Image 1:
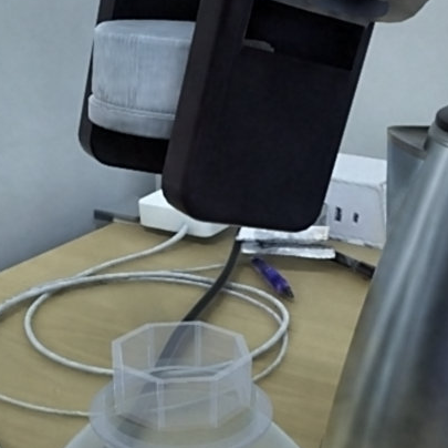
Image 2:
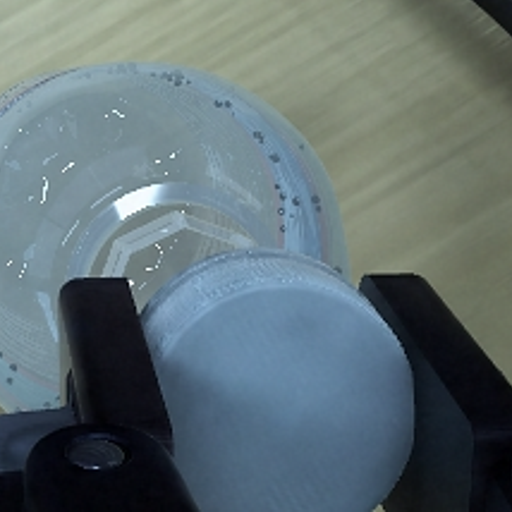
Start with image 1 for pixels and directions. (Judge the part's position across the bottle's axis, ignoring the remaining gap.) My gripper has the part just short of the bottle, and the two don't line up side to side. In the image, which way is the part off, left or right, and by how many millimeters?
Right, 1.6 mm
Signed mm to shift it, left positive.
1.6 mm
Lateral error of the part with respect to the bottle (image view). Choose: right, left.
Right
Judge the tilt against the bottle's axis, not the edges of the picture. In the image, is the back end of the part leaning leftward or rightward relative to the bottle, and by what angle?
Rightward, 4°
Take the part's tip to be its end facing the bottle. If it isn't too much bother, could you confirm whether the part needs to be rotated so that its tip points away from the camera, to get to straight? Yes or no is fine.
Yes
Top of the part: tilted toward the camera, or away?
Away
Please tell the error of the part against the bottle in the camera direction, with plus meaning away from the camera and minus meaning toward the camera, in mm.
+2.5 mm
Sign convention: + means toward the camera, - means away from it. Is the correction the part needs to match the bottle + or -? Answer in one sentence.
The correction is +.
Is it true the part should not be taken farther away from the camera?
Yes
